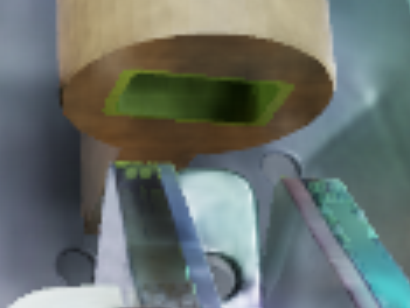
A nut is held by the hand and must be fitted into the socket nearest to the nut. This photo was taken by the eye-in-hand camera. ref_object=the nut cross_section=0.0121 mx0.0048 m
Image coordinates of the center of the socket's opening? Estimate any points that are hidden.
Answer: [196, 99]
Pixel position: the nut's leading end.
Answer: [200, 173]
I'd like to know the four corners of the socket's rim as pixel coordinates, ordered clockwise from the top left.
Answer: [134, 72], [283, 85], [254, 124], [111, 112]
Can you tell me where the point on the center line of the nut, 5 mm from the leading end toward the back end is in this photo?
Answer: [203, 215]
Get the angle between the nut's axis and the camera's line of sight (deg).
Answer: 72
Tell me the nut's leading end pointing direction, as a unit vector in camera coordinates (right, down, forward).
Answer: [0.00, -0.93, 0.37]
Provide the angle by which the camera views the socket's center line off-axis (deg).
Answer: 63
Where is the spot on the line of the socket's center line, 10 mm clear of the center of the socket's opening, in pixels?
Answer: [200, 177]
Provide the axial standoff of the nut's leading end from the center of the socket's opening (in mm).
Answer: 8.5
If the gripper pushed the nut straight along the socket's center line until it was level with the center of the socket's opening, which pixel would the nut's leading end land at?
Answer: [196, 108]
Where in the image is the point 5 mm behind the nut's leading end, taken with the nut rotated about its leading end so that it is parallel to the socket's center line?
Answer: [203, 213]
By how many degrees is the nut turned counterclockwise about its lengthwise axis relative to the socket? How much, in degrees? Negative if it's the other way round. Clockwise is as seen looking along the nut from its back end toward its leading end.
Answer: 14
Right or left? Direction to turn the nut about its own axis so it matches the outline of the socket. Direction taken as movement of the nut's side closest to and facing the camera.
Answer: right
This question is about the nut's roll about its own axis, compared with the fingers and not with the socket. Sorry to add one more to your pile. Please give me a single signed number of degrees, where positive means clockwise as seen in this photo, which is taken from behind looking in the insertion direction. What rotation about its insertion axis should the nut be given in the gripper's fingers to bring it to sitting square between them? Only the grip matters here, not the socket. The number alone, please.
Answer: 7
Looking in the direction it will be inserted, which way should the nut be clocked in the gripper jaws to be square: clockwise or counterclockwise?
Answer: Clockwise
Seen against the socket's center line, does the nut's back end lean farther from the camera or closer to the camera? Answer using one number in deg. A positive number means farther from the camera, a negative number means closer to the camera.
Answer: 6
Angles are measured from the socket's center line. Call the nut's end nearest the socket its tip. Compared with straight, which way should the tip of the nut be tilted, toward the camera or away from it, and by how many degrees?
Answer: Away from the camera, 6°
